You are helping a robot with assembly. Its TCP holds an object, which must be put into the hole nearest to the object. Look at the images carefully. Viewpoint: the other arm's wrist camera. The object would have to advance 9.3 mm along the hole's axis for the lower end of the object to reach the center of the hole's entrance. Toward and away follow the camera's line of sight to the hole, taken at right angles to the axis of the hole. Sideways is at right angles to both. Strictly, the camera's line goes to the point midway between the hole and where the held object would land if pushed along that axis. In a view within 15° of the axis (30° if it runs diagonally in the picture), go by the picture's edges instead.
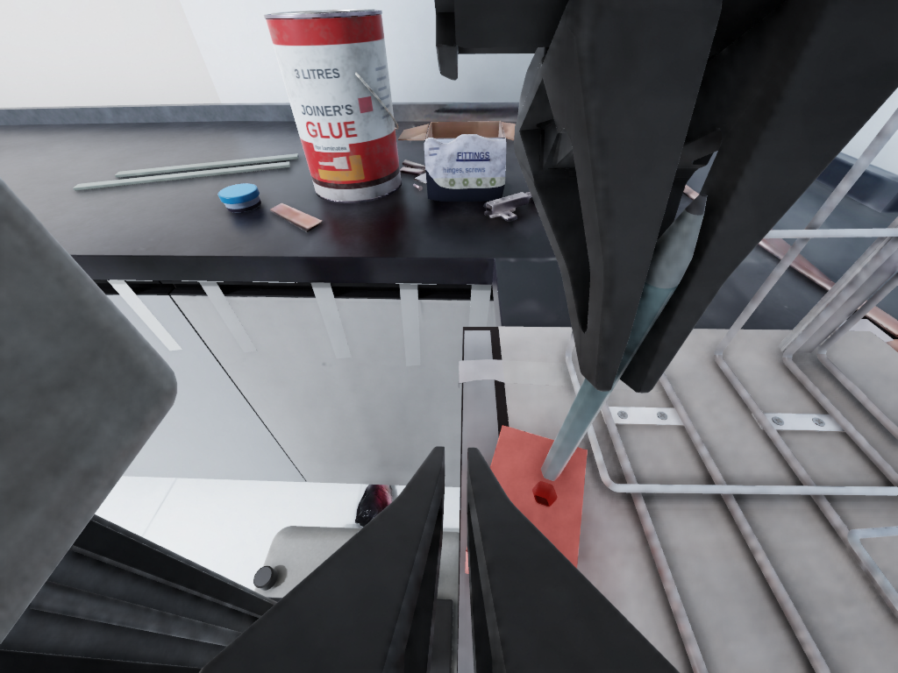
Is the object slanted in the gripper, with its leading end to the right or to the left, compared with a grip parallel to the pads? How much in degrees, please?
0 degrees

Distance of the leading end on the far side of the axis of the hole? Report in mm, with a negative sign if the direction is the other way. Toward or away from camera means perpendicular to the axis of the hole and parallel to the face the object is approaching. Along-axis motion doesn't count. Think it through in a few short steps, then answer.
Leading end at [550, 471], hole at [544, 493]
Gap along the axis ≈ 9.3 mm
Pushed straight in, it lands at [546, 480]
Its miss has a component of 12.5 px further from the camera
Scale that way ≈ 1.96 px/mm
Offset = 12.5 / 1.96 = 6.4 mm
So: 6.4

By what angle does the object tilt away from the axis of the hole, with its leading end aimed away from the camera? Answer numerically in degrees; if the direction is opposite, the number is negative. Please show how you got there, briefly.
If it were straight, the object would be seen about 28° from end-on
It's seen about 25° from end-on
Its top leans 28 - 25 = 3° nearer to the camera, so its leading end points further from the camera
So: 3

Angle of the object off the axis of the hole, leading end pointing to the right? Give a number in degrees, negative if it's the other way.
-3

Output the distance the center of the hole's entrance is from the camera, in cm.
18.5 cm

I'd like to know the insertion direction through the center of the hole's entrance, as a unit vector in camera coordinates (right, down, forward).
[0.02, 0.72, 0.70]

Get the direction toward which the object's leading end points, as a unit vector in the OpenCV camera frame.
[0.01, 0.66, 0.75]

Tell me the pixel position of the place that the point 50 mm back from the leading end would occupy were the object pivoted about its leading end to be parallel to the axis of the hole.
[574, 411]
